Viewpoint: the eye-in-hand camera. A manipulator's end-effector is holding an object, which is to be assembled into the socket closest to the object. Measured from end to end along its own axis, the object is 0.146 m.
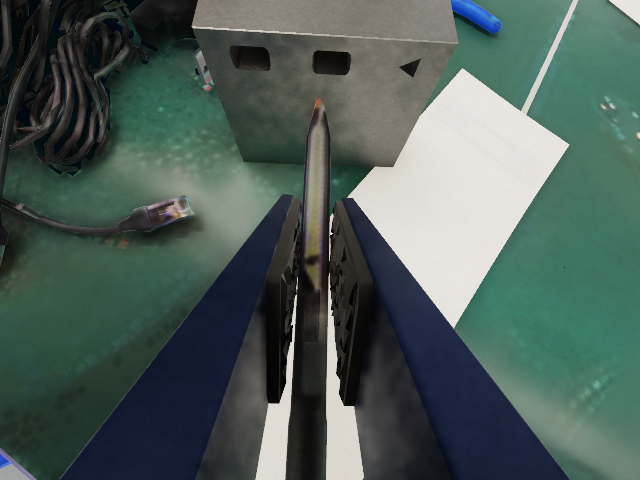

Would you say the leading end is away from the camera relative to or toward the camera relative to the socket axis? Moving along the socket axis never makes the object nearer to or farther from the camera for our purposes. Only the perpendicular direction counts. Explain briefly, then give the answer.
Leading end at (320, 99), socket at (331, 63)
Gap along the axis ≈ 12.6 mm
Pushed straight in, it lands at (320, 76)
Its miss has a component of 13.0 px away from the camera
Scale that way ≈ 2.16 px/mm
Offset = 13.0 / 2.16 = 6.0 mm
Answer: away
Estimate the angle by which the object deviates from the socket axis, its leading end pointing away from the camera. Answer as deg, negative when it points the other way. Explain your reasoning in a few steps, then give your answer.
Leading end at (320, 99)
50 mm back along its center line: (315, 210)
If it were straight, that would be at (316, 208)
The difference has a component of 1.6 px away from the camera
At about 1.17 px/mm, that's 1.6 / 1.17 = 1.4 mm
Its rear end leans asin(1.4 / 50) = 2° that way, so its leading end points toward the camera
Answer: -2
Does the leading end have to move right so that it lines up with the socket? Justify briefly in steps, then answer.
Leading end at (320, 99), socket at (331, 63)
Gap along the axis ≈ 12.6 mm
Pushed straight in, it lands at (320, 76)
Its miss has a component of 10.4 px left
Scale that way ≈ 2.38 px/mm
Offset = 10.4 / 2.38 = 4.4 mm
Answer: yes
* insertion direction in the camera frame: [0.02, -0.95, 0.32]
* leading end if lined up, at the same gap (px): (331, 87)
